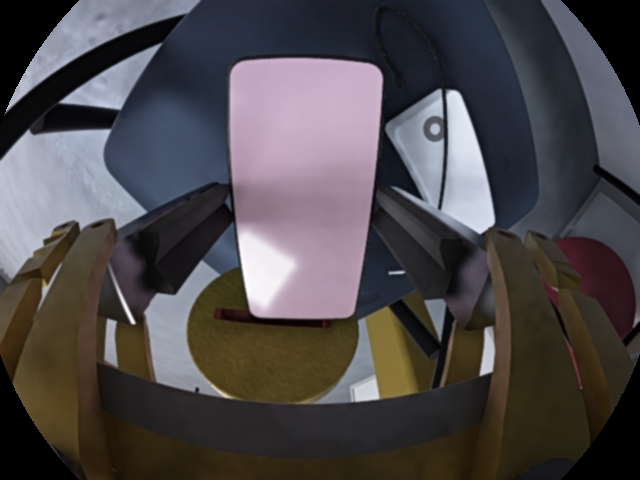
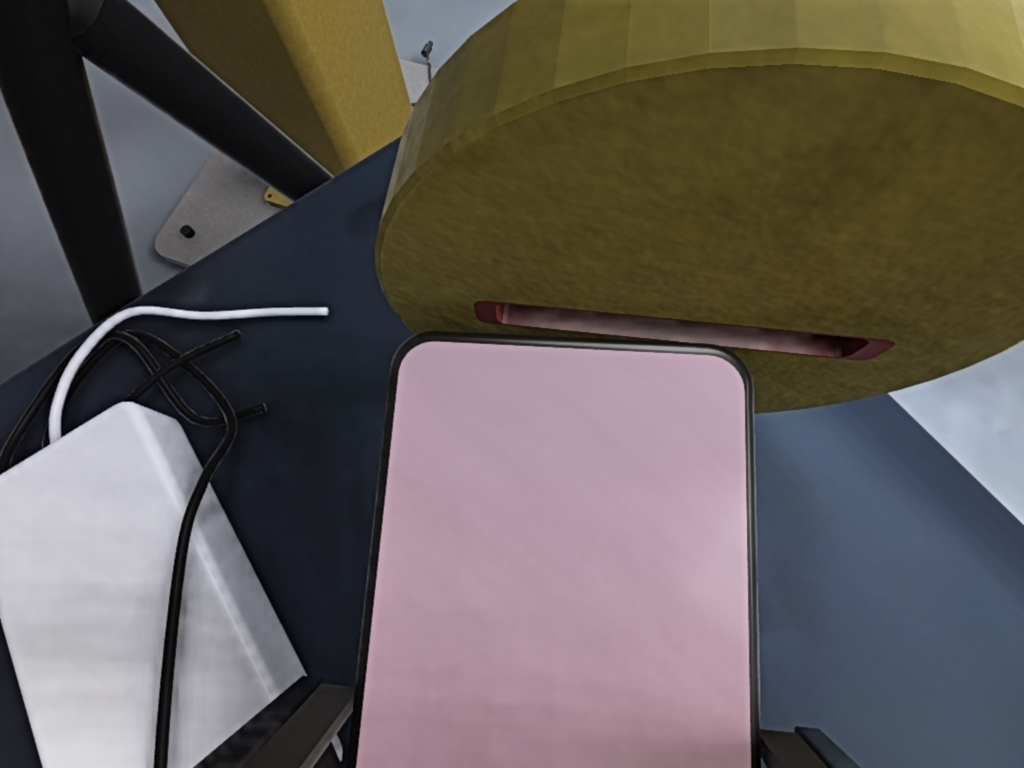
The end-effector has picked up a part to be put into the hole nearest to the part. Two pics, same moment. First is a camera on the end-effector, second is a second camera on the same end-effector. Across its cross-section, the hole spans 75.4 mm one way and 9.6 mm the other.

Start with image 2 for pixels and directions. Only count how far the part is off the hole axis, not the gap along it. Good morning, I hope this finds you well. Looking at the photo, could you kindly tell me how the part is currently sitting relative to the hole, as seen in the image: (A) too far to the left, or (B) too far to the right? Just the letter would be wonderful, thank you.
A
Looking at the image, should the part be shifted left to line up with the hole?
No
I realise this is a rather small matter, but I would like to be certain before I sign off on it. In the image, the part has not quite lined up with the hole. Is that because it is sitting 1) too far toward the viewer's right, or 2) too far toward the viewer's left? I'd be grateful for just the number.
2
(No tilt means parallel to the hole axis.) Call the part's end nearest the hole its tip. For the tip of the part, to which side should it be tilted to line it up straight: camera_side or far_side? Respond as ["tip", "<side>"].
["tip", "far_side"]
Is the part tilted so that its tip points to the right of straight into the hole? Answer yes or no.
no
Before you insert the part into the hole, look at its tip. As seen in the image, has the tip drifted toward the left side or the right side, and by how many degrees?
The left side, 2 degrees
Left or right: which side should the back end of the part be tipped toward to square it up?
Left
